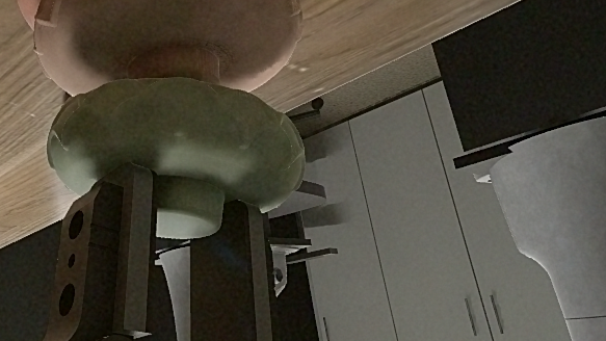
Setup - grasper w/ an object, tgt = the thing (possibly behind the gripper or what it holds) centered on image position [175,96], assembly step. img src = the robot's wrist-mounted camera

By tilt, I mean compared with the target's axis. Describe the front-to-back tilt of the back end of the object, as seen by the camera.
Leaning toward the camera

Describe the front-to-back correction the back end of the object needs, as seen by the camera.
Leaning away from the camera

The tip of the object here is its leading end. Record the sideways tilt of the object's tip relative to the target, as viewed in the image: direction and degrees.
Right, 10°

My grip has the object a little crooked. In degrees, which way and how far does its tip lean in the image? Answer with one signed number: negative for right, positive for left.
-10°

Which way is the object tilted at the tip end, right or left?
Right
